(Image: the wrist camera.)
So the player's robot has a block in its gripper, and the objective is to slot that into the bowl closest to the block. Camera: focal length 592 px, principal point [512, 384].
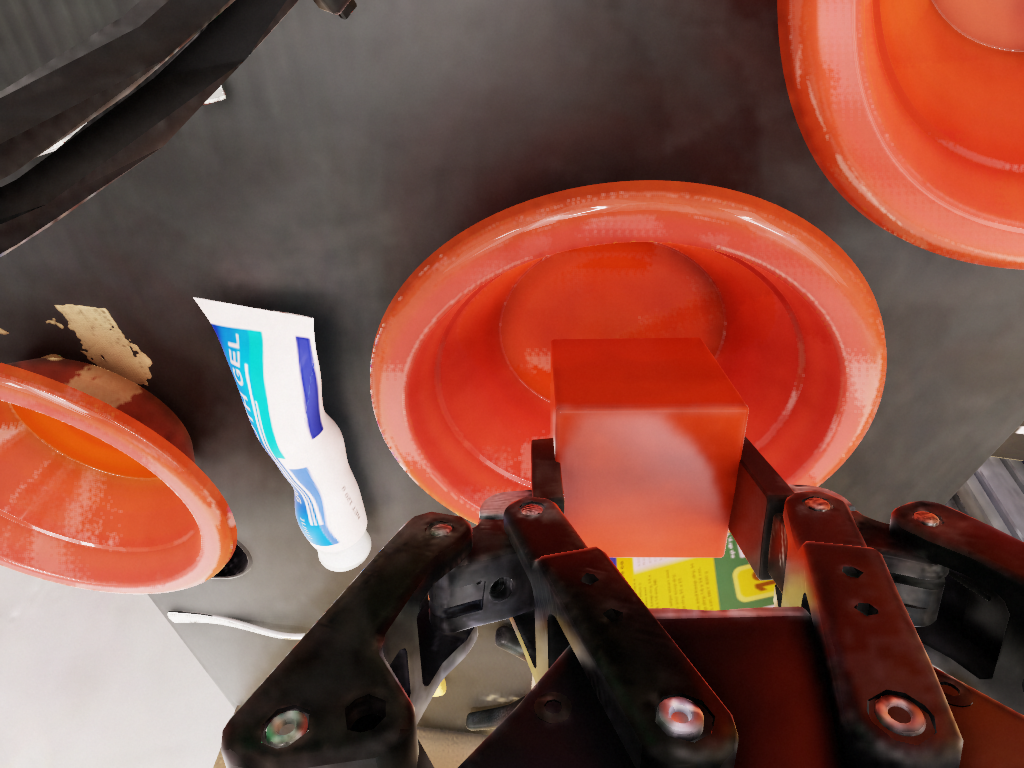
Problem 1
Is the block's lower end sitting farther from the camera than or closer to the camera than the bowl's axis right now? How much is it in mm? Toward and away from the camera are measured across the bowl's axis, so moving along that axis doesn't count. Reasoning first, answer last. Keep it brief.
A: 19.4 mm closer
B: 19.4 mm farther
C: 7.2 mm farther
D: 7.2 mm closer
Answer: Leading end at [621, 404], bowl at [614, 425]
Gap along the axis ≈ 8.8 mm
Pushed straight in, it lands at [620, 385]
Its miss has a component of 39.6 px closer to the camera
Scale that way ≈ 2.04 px/mm
Offset = 39.6 / 2.04 = 19.4 mm
Answer: A
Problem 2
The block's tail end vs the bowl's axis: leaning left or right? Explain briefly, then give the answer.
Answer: Leading end at [621, 404]
30 mm back along its center line: [635, 454]
If it were straight, that would be at [626, 477]
The difference has a component of 10.3 px right
At about 3.6 px/mm, that's 10.3 / 3.6 = 2.9 mm
Its tail end leans asin(2.9 / 30) = 6° that way, so its leading end points left
Answer: right
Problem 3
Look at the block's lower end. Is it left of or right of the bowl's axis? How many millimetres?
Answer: right, 2.9 mm
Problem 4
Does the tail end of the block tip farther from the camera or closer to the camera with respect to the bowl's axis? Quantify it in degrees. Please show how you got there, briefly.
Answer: If it were straight, the block would be seen about 45° from end-on
It's seen about 29° from end-on
Its tail end leans 45 - 29 = 16° closer to the camera, so its leading end points farther from the camera
Answer: closer, 16°
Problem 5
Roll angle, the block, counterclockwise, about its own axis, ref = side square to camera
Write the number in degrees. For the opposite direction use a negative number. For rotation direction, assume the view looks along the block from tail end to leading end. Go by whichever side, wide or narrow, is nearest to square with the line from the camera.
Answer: -17
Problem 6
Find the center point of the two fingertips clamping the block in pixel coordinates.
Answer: [631, 462]
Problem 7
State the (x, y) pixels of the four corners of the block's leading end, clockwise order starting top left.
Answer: [550, 337], [701, 336], [685, 464], [550, 464]
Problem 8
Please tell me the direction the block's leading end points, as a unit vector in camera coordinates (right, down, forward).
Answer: [0.03, -0.44, 0.90]
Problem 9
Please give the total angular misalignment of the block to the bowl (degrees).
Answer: 17°
